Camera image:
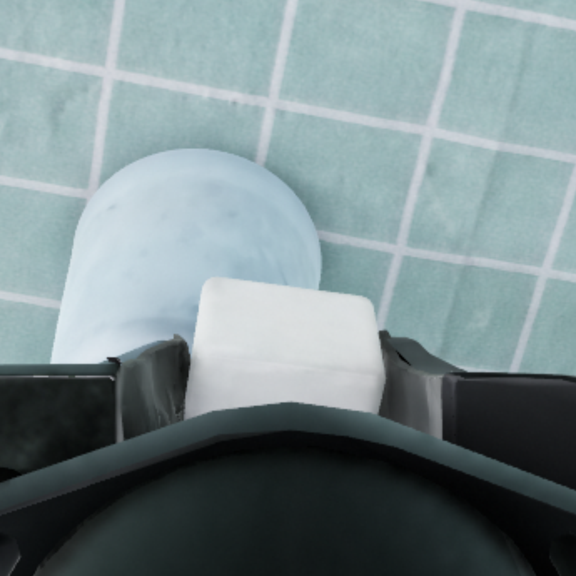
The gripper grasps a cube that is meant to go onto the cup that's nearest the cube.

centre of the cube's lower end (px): (276, 355)
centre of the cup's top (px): (166, 440)
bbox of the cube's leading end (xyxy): [184, 271, 373, 434]
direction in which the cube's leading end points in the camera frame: [-0.03, -0.33, 0.94]
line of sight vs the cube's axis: 34 degrees
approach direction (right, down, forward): [-0.03, -0.32, 0.95]
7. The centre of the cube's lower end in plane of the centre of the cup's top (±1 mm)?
no
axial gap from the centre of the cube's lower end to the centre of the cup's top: 15 mm
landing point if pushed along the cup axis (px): (277, 316)
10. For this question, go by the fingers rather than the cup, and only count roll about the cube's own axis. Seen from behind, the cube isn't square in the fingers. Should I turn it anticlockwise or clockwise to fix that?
anticlockwise
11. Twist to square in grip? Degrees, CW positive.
-8°
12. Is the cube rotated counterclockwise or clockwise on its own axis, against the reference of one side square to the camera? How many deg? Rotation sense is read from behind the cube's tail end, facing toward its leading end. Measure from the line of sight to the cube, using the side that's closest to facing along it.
9 degrees clockwise
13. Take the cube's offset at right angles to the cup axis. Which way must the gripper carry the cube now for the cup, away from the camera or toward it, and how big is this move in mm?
Away from the camera, 34 mm.
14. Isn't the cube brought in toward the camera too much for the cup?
Yes
